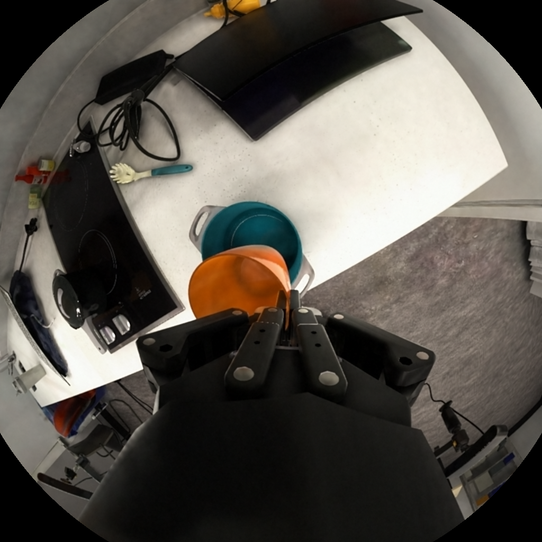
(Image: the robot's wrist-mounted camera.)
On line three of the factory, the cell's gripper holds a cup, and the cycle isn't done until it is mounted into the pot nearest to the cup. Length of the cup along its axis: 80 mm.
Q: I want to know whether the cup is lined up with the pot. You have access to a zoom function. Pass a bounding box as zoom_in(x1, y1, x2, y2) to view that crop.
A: zoom_in(170, 150, 370, 350)
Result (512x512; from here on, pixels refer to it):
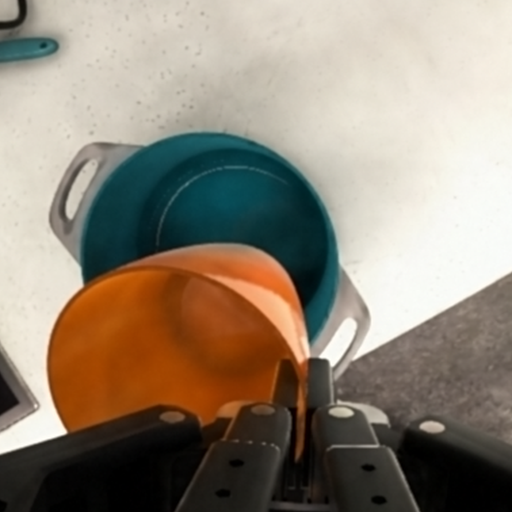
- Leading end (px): (236, 302)
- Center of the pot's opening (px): (202, 267)
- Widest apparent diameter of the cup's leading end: 123 px
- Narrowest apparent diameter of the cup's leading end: 111 px
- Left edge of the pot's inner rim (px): (83, 266)
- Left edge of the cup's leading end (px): (178, 299)
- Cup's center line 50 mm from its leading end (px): (199, 356)
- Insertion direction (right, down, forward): [0.12, -0.24, 0.96]
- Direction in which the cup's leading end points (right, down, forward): [0.21, -0.35, 0.91]
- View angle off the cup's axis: 25°
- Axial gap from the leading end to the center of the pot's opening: 11.0 mm
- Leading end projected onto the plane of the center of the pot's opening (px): (240, 296)
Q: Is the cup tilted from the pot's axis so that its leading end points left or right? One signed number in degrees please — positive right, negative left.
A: 5
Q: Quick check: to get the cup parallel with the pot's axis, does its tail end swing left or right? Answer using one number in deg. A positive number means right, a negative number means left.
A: 5
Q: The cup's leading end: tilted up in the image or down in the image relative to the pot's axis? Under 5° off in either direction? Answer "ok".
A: Up
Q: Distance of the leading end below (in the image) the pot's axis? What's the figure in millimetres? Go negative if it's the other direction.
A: 12.2
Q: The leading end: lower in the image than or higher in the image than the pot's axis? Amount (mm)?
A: Lower, 12.2 mm
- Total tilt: 9°
